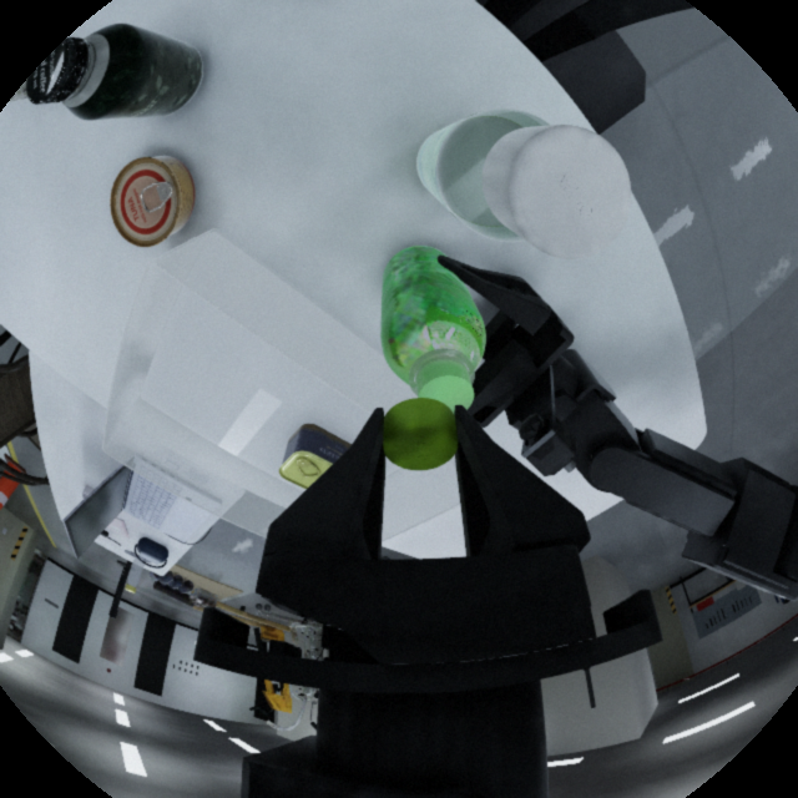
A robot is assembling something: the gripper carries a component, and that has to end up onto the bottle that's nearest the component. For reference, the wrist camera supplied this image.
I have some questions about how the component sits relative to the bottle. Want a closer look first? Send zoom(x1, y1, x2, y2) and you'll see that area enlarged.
zoom(300, 300, 490, 490)
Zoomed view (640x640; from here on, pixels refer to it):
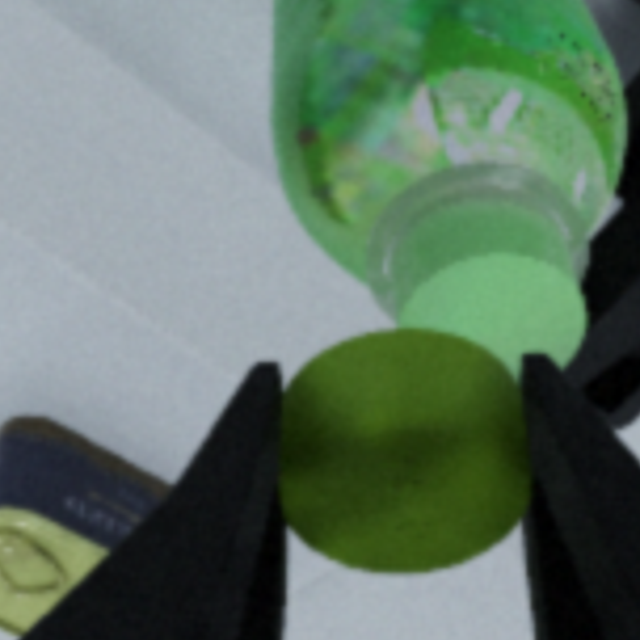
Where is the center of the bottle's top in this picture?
(493, 331)
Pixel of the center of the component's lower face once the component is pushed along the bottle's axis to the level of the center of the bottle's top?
(393, 336)
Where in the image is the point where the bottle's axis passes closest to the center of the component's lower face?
(508, 412)
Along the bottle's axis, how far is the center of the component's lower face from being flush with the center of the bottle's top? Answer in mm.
15.4 mm
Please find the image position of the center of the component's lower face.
(401, 419)
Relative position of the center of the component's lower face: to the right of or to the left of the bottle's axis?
Left
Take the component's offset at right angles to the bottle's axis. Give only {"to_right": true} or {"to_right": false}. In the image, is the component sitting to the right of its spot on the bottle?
{"to_right": false}
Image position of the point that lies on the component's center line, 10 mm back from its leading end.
(405, 481)
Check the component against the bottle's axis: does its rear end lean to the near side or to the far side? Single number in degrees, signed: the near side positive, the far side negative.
-1
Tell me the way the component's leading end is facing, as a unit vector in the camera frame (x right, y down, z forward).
[-0.01, -0.67, 0.74]
